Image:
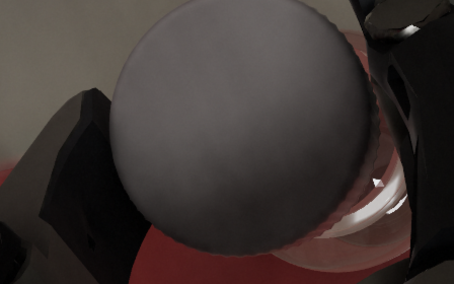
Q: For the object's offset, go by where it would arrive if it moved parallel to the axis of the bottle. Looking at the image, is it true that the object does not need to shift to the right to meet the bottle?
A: No

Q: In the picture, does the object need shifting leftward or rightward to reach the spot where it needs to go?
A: It needs shifting rightward.

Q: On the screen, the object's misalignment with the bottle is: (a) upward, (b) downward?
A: (b) downward

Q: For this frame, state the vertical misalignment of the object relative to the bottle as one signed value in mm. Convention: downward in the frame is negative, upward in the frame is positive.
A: -2 mm

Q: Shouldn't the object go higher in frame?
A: Yes
